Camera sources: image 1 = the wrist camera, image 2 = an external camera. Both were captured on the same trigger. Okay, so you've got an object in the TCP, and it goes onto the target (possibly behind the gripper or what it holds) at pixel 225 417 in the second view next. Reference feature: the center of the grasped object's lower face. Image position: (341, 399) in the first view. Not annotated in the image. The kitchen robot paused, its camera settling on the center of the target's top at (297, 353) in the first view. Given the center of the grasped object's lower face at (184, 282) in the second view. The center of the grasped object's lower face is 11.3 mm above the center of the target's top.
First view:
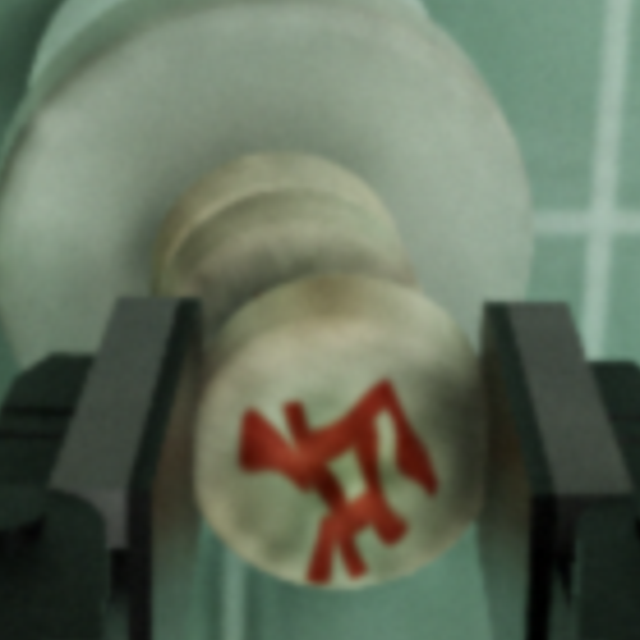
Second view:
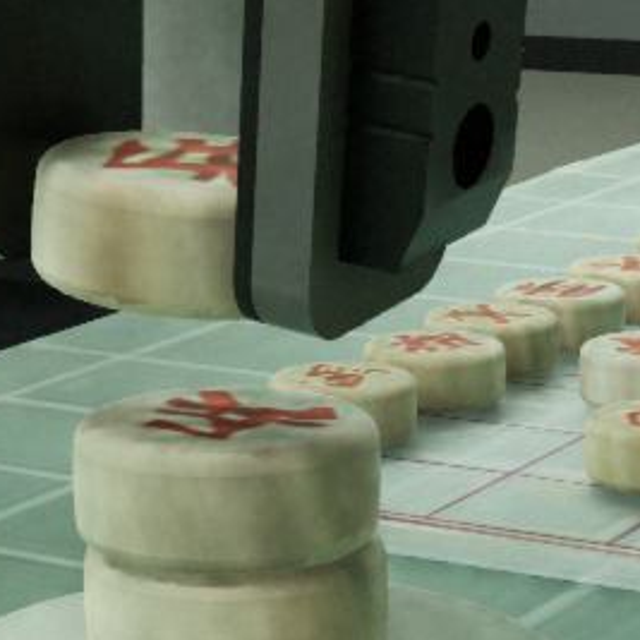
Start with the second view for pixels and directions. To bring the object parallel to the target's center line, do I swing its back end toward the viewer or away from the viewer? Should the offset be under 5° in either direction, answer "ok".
ok

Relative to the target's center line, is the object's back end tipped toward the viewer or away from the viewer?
Toward

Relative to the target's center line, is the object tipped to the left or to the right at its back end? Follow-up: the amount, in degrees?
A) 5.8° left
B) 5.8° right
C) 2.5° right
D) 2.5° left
B

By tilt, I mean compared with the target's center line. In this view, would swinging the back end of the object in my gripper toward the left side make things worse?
No

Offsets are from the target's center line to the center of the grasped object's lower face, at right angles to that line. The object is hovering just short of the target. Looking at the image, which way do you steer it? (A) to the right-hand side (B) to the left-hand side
A

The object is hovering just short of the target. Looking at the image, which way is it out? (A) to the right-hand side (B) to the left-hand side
B
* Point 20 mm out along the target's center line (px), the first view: (320, 473)
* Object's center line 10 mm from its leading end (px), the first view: (340, 464)
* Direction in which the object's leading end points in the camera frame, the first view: [-0.03, -0.30, 0.95]
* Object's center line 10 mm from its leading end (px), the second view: (194, 161)
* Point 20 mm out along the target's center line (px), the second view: (220, 175)
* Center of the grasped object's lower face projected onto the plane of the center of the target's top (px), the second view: (187, 418)
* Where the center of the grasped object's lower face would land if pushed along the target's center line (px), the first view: (326, 336)
